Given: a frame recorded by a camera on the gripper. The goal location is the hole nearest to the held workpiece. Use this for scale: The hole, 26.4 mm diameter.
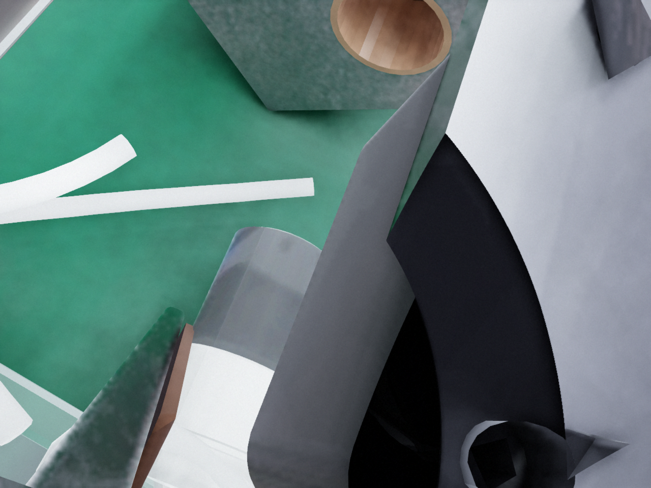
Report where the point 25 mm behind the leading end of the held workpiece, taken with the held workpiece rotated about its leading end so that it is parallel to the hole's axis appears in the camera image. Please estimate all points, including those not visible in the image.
[247, 352]
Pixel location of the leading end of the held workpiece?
[288, 247]
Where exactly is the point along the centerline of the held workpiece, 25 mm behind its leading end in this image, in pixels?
[246, 350]
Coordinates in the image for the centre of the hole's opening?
[389, 30]
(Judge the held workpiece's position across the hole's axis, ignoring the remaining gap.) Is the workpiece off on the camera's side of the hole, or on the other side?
the other side
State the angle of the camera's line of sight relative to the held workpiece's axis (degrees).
67
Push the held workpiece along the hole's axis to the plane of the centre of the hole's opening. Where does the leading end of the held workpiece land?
[364, 57]
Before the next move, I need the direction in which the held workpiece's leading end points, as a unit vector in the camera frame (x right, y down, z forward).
[0.32, -0.85, 0.42]
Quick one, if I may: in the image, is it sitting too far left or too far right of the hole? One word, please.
left
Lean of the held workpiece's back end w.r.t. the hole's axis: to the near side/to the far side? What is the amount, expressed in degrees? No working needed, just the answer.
4° to the near side
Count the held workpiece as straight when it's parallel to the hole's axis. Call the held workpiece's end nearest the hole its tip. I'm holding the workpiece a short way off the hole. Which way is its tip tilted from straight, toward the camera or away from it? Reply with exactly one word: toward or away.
away
